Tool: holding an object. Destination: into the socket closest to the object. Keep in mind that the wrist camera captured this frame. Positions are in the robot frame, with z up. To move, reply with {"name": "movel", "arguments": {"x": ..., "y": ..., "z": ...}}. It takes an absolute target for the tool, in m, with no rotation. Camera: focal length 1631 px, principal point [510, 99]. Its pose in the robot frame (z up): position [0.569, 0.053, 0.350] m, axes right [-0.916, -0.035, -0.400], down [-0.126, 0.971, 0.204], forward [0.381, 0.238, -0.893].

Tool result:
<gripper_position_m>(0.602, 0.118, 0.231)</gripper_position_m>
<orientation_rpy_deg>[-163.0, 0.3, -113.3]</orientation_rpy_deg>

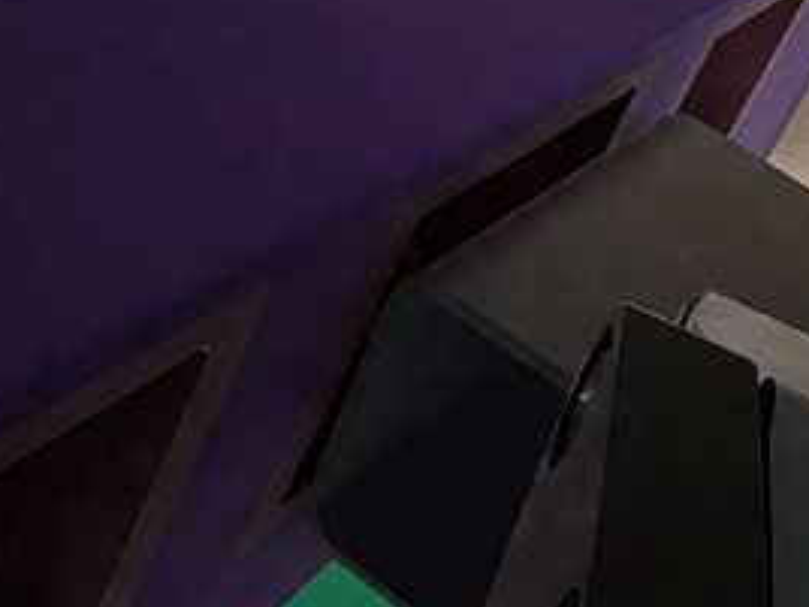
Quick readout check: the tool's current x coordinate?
0.602
